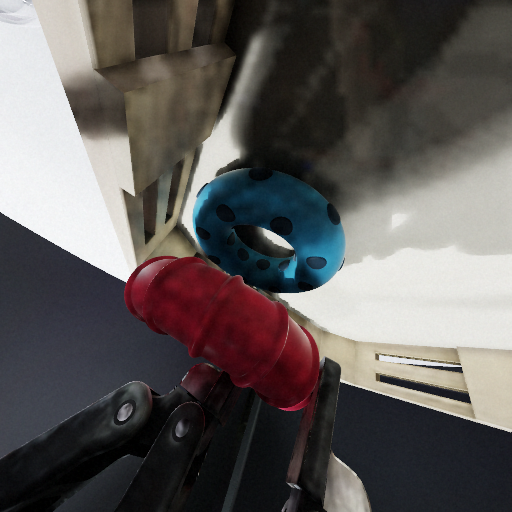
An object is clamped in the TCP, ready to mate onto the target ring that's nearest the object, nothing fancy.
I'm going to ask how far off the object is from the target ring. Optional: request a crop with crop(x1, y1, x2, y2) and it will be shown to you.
crop(130, 160, 400, 430)
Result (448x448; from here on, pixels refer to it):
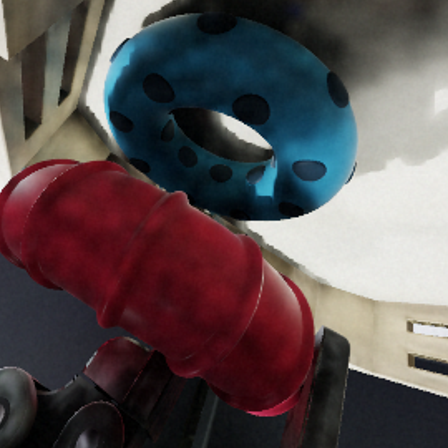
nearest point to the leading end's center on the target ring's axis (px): (178, 237)
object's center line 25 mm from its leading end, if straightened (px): (141, 322)
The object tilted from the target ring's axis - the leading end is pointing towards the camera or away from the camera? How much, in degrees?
0 deg
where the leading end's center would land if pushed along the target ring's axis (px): (205, 176)
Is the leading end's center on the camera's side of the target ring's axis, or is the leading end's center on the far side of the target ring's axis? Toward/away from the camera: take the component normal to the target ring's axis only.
far side
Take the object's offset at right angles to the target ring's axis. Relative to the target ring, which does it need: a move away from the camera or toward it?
toward
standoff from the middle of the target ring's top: 27 mm
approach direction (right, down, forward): [0.35, -0.77, 0.54]
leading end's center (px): (177, 241)
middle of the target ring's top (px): (207, 170)
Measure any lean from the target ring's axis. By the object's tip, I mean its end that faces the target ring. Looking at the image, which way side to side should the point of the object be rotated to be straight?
Left
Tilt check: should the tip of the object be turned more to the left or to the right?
left
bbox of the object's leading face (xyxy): [73, 157, 299, 306]
